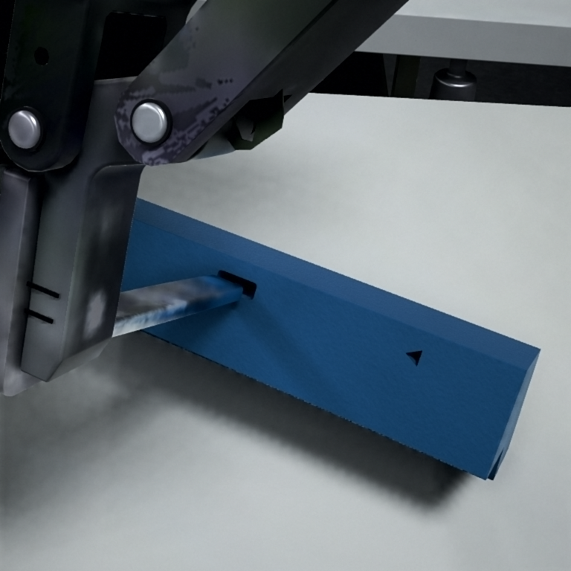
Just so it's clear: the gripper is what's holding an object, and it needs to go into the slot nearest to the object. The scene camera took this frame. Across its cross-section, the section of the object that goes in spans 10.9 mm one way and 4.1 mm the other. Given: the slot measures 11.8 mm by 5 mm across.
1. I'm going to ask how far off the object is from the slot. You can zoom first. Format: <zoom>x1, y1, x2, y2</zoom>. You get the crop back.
<zoom>160, 220, 310, 370</zoom>
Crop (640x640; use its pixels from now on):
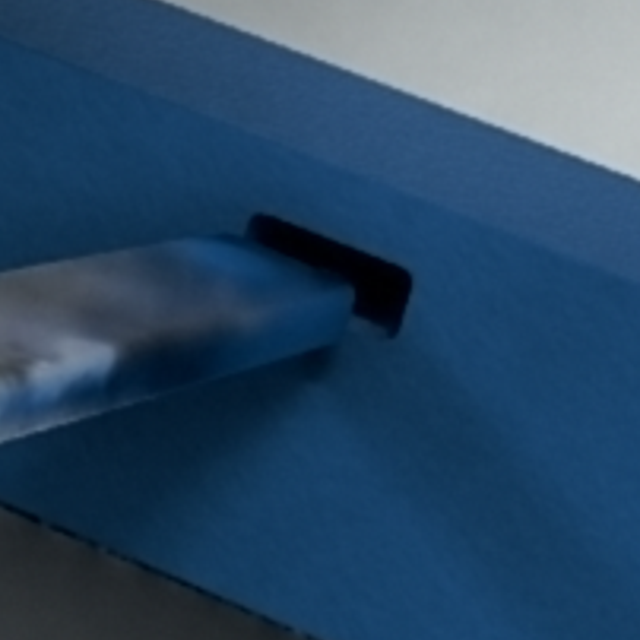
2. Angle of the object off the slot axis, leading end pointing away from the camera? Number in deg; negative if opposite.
-1
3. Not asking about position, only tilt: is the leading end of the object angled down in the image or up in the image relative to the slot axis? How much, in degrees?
Up, 1 degree
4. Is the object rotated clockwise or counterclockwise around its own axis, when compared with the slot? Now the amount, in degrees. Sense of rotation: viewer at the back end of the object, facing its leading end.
Clockwise, 1 degree
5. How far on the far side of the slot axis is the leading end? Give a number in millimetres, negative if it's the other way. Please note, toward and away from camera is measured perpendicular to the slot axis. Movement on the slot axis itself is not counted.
1.8
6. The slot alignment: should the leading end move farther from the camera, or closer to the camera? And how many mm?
Closer, 1.8 mm
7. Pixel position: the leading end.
[285, 285]
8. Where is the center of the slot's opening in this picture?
[322, 277]
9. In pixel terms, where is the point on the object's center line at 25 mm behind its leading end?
[80, 339]
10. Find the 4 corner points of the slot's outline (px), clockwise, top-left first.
[251, 207], [416, 272], [394, 348], [230, 282]
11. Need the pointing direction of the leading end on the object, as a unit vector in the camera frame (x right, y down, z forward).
[0.39, -0.12, 0.91]
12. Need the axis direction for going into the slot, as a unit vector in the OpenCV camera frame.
[0.38, -0.10, 0.92]
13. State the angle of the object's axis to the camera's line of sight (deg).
28 degrees
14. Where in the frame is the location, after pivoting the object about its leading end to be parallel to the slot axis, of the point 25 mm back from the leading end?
[83, 332]
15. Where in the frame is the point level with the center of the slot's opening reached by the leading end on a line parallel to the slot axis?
[297, 282]
